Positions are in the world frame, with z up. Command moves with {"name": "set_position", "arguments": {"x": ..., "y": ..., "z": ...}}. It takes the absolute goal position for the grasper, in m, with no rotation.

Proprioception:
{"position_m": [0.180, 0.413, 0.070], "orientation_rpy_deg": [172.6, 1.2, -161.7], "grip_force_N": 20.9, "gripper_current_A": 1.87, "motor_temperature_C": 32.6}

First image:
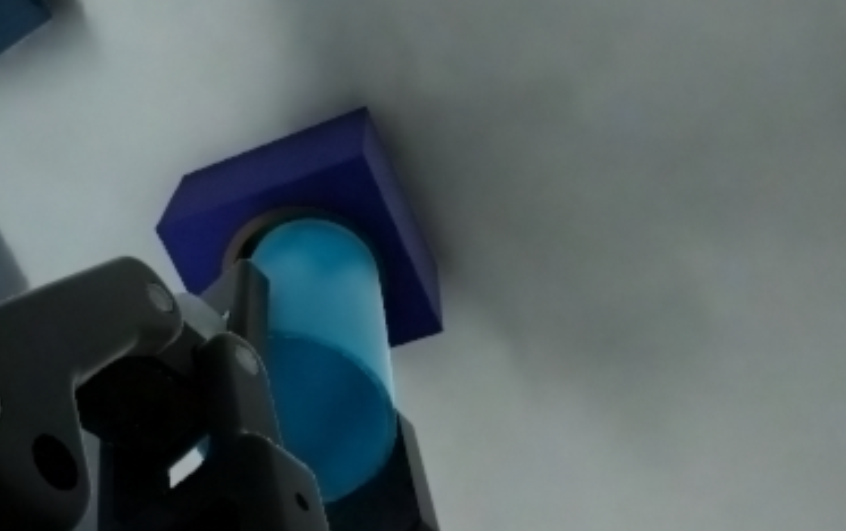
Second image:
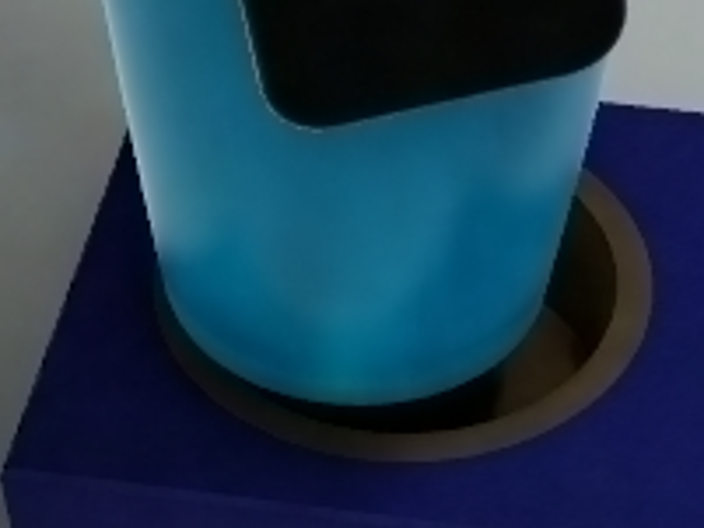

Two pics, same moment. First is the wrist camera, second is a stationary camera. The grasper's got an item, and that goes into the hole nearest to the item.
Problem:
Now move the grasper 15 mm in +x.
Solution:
{"name": "set_position", "arguments": {"x": 0.195, "y": 0.413, "z": 0.070}}
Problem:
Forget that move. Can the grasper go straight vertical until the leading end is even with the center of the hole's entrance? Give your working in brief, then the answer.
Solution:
Now at [0.180, 0.413, 0.070]
Move by [0.000, 0.000, -0.001]
x: 0.180 + 0.000 = 0.180
y: 0.413 + 0.000 = 0.413
z: 0.070 - 0.001 = 0.069
Answer: {"name": "set_position", "arguments": {"x": 0.180, "y": 0.413, "z": 0.069}}
